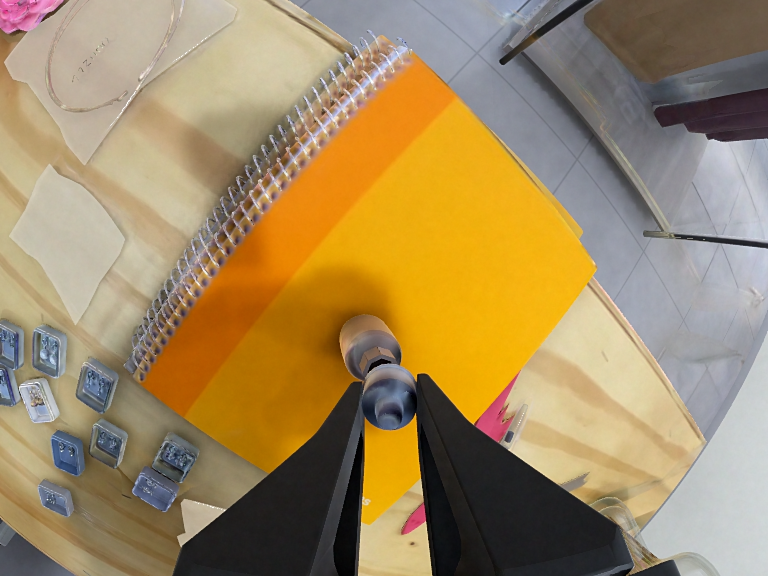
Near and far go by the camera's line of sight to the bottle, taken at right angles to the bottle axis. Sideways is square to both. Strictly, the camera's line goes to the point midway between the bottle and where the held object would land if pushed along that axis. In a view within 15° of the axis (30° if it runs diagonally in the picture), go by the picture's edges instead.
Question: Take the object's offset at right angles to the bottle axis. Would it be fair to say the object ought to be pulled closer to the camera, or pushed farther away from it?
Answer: pulled
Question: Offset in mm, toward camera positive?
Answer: -0.7 mm
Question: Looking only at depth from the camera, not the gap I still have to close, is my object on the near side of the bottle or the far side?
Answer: It's on the far side.
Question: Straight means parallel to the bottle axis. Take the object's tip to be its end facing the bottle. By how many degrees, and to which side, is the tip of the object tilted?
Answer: 9° to the right
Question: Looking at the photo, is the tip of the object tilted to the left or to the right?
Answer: To the right.
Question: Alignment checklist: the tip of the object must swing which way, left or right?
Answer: left
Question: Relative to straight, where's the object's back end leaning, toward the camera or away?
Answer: It's leaning toward the camera.
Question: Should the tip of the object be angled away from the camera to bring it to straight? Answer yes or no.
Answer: no
